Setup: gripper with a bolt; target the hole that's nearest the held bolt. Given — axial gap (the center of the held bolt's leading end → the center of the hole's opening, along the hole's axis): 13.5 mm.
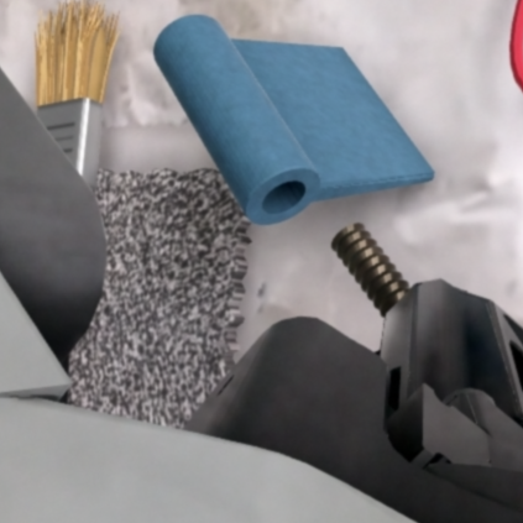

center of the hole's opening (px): [284, 197]
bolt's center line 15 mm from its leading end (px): [387, 289]
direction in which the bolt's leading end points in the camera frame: [-0.55, -0.72, 0.43]
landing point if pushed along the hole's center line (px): [317, 190]
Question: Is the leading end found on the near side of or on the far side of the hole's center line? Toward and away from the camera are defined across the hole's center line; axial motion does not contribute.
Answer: far side
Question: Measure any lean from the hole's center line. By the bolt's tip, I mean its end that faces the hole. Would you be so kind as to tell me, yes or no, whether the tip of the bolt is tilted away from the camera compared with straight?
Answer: Yes
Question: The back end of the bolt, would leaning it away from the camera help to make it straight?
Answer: Yes
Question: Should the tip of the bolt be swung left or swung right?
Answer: It should be swung right.
